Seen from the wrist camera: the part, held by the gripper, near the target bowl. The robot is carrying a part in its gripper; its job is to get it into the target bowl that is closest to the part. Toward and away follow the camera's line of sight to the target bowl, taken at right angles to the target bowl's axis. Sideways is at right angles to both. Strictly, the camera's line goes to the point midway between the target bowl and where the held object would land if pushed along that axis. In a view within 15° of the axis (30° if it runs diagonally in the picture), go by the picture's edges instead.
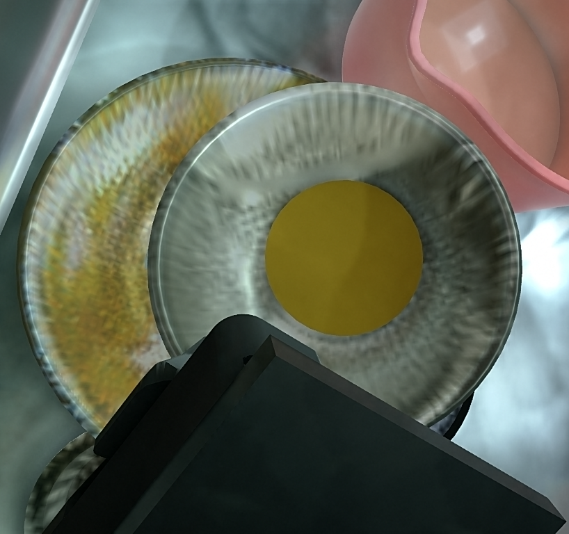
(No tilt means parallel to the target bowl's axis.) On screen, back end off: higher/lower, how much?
Higher, 9°
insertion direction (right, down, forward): [-0.39, 0.14, 0.91]
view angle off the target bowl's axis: 17°
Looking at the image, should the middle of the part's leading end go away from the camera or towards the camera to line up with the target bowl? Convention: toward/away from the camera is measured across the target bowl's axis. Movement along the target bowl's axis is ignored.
towards
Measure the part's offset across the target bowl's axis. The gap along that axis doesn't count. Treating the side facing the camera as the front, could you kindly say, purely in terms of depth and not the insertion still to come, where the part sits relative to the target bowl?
Behind it
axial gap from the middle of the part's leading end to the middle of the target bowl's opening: 1.3 cm
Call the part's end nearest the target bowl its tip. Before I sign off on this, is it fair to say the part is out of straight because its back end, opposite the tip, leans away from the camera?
No
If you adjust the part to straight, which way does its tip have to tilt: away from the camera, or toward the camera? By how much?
Toward the camera, 20 degrees
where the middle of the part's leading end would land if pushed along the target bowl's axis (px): (326, 281)
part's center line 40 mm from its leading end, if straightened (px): (381, 262)
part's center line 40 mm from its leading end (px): (336, 263)
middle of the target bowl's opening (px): (269, 263)
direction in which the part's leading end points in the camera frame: [-0.03, 0.14, 0.99]
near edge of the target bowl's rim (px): (49, 358)
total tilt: 22°
